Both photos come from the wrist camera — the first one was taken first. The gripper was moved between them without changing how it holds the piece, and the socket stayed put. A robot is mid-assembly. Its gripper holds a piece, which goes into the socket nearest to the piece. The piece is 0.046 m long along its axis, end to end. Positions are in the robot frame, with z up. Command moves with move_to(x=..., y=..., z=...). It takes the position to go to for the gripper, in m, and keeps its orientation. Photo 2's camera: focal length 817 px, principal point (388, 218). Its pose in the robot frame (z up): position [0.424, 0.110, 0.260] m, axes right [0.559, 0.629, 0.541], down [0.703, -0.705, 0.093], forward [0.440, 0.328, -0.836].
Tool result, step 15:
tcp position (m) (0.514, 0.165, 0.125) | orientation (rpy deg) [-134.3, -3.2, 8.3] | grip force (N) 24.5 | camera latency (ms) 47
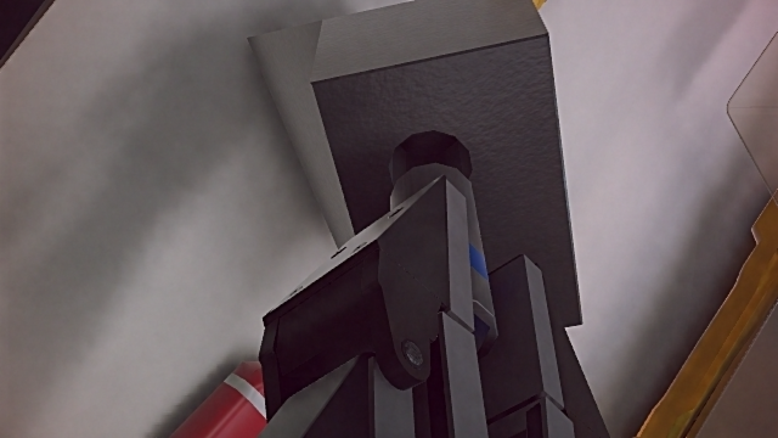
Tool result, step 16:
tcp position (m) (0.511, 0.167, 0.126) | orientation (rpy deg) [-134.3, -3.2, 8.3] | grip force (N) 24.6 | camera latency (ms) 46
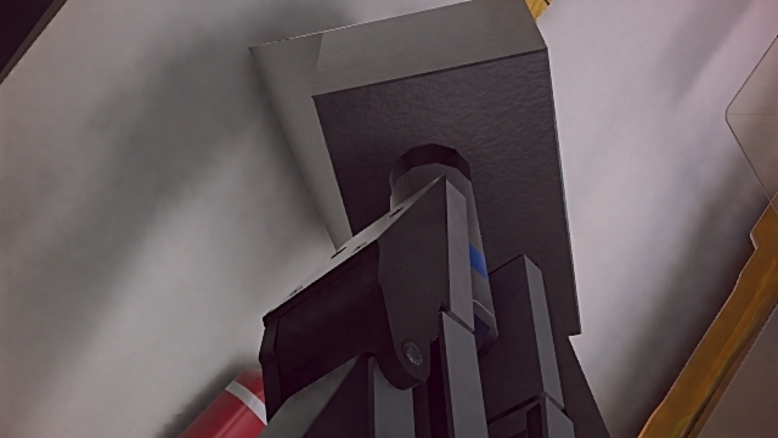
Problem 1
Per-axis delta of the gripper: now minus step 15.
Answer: (-0.003, 0.002, 0.001)
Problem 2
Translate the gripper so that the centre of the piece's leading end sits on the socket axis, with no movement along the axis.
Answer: move_to(x=0.513, y=0.166, z=0.125)
